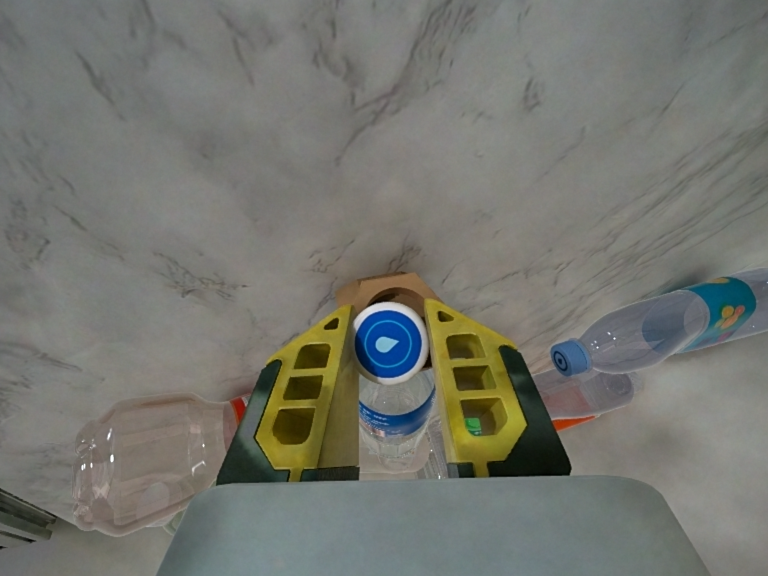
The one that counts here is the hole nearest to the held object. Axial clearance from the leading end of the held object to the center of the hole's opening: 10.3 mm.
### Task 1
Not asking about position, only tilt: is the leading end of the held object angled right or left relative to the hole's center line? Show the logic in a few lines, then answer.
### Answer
Leading end at [390, 340]
10 mm back along its center line: [388, 342]
If it were straight, that would be at [392, 335]
The difference has a component of 3.9 px left
At about 2.63 px/mm, that's 3.9 / 2.63 = 1.5 mm
Its back end leans asin(1.5 / 10) = 9° that way, so its leading end points right
Final answer: right
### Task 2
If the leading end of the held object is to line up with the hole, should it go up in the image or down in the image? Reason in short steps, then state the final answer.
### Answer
Leading end at [390, 340], hole at [398, 321]
Gap along the axis ≈ 10.3 mm
Pushed straight in, it lands at [387, 344]
Its miss has a component of 23.0 px down in the image
Scale that way ≈ 2.23 px/mm
Offset = 23.0 / 2.23 = 10.3 mm
Final answer: up
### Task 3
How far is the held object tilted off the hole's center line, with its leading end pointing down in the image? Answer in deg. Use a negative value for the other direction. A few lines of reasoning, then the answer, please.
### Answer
Leading end at [390, 340]
10 mm back along its center line: [388, 342]
If it were straight, that would be at [392, 335]
The difference has a component of 6.7 px down in the image
At about 2.63 px/mm, that's 6.7 / 2.63 = 2.5 mm
Its back end leans asin(2.5 / 10) = 14° that way, so its leading end points up in the image
Final answer: -14
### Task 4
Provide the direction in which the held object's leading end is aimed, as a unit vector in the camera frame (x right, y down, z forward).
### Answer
[0.07, 0.07, 0.99]
